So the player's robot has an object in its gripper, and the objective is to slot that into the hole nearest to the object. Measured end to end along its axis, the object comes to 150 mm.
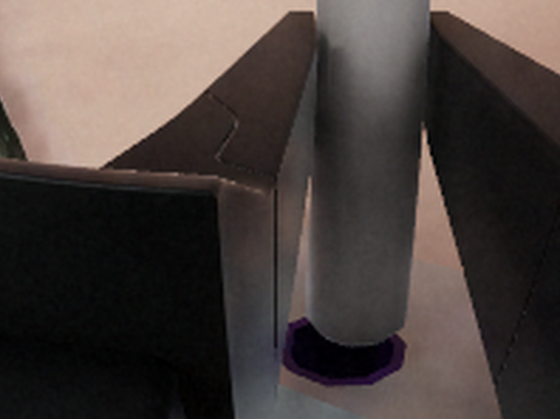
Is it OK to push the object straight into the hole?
No. Move the object 2.1 mm left and 2.2 mm to the near side. Then slide it straight in.
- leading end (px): (355, 326)
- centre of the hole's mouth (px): (340, 346)
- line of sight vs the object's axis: 56°
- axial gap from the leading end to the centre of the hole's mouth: 3.2 mm
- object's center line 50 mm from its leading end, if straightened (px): (382, 39)
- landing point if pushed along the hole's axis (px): (354, 340)
